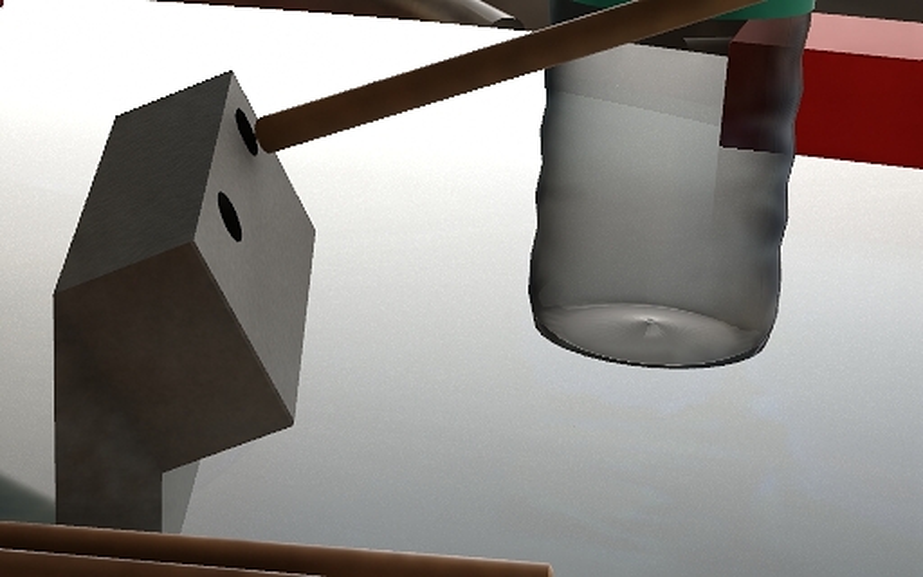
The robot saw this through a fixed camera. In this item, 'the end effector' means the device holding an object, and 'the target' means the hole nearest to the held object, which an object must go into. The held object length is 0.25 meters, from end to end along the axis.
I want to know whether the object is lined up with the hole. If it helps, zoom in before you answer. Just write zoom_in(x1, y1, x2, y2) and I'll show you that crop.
zoom_in(160, 60, 390, 290)
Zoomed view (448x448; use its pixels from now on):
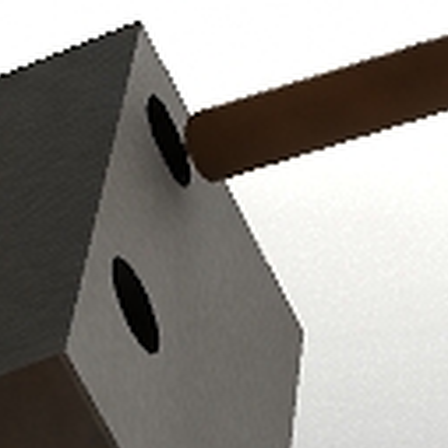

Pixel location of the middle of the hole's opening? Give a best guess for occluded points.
(168, 141)

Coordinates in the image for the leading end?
(196, 149)

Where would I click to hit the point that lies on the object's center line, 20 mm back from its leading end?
(378, 93)

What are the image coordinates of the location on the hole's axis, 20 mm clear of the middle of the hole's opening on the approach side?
(353, 69)

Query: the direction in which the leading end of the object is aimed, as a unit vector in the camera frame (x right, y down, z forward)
[-0.92, 0.25, 0.32]

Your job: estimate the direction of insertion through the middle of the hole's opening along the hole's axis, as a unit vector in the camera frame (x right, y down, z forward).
[-0.92, 0.34, 0.18]

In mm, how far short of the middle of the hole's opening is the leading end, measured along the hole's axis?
2.5 mm

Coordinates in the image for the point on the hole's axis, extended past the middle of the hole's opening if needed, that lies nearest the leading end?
(192, 132)

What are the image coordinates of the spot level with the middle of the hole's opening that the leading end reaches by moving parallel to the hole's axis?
(173, 158)

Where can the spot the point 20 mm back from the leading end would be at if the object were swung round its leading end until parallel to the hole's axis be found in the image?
(381, 77)

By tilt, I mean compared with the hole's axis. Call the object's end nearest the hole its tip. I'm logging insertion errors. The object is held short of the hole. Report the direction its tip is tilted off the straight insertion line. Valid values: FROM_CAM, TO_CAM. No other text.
FROM_CAM

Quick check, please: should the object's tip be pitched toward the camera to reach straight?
Yes

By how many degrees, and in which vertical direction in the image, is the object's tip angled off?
4° up
